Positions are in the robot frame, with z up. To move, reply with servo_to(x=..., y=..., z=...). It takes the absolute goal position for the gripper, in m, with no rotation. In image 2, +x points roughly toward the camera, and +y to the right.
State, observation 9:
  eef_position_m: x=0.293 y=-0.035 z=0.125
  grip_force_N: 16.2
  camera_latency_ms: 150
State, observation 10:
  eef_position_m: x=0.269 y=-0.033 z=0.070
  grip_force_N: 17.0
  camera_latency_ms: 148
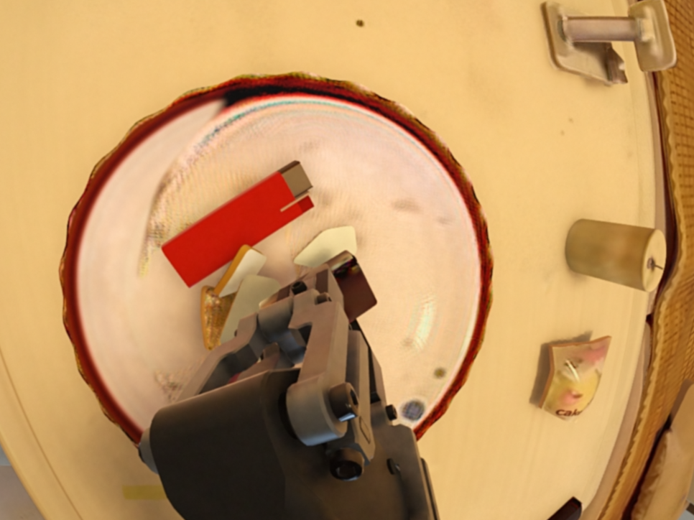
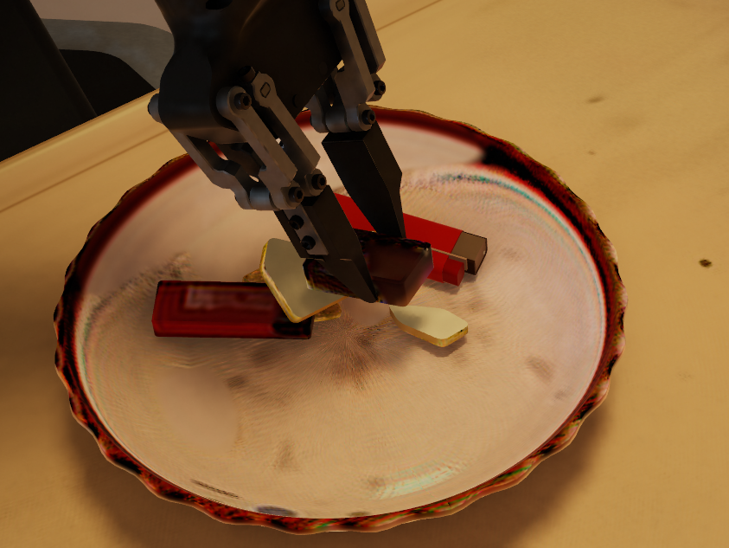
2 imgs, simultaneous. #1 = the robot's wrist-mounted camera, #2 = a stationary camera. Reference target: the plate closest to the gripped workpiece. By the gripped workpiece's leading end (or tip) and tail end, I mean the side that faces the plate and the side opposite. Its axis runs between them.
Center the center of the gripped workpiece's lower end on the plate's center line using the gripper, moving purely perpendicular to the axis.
servo_to(x=0.270, y=-0.043, z=0.070)
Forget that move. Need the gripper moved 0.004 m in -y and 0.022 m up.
servo_to(x=0.269, y=-0.037, z=0.092)
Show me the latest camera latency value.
148 ms
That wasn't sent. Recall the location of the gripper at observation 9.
x=0.293 y=-0.035 z=0.125
